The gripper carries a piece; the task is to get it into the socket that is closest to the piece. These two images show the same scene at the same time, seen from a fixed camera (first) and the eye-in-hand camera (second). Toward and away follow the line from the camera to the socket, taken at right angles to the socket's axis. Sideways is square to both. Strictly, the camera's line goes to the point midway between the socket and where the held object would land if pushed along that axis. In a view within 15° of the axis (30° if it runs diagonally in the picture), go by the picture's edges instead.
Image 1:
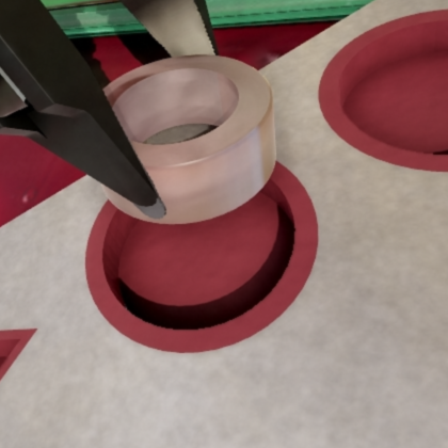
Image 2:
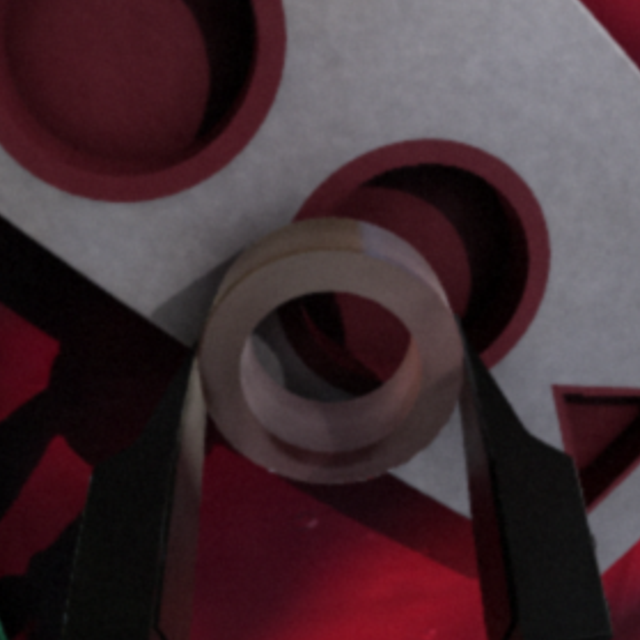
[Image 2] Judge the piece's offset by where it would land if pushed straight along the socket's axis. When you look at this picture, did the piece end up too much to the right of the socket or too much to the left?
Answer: left
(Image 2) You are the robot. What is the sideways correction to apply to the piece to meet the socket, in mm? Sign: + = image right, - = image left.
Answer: +18 mm
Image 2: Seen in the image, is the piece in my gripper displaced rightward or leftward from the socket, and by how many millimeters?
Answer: Leftward, 18 mm
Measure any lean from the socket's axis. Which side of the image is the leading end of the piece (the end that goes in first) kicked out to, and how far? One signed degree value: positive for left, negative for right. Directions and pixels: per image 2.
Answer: -7°
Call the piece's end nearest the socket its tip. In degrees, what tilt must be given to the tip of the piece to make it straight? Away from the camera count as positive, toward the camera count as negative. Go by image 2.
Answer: -8°
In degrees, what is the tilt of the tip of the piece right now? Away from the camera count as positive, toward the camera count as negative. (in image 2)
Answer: +8°
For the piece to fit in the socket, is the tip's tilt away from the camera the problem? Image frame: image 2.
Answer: Yes
